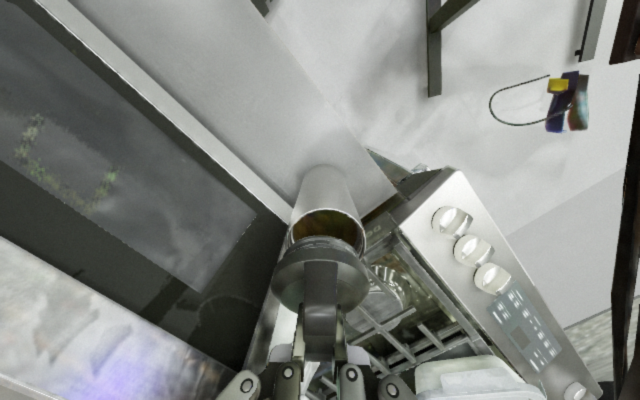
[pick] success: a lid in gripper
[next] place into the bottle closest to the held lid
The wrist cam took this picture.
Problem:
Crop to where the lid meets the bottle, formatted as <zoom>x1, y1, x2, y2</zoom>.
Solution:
<zoom>200, 150, 450, 400</zoom>
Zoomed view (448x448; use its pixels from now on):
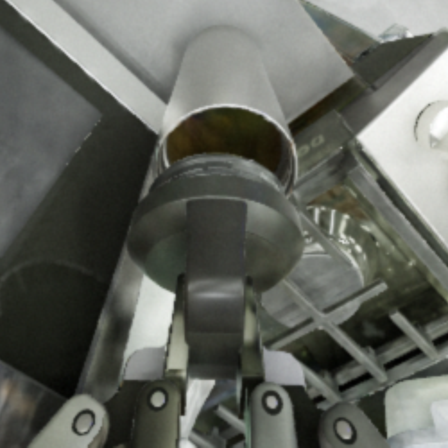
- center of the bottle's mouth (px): (225, 171)
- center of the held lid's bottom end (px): (216, 195)
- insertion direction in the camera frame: [0.01, -0.35, 0.93]
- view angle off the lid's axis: 53°
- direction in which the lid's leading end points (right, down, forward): [0.01, -0.59, 0.80]
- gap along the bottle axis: 9 mm
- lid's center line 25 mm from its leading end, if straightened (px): (216, 232)
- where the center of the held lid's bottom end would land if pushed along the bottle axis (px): (216, 184)
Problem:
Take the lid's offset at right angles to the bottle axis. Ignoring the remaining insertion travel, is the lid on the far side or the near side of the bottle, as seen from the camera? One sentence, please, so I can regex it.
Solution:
It is on the far side.
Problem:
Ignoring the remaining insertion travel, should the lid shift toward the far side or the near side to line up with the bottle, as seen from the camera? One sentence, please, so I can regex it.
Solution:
It should shift toward the near side.
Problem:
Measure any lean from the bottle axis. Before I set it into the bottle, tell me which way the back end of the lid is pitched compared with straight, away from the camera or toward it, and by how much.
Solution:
Away from the camera by 16°
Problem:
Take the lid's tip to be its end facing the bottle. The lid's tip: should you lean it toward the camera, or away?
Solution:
away
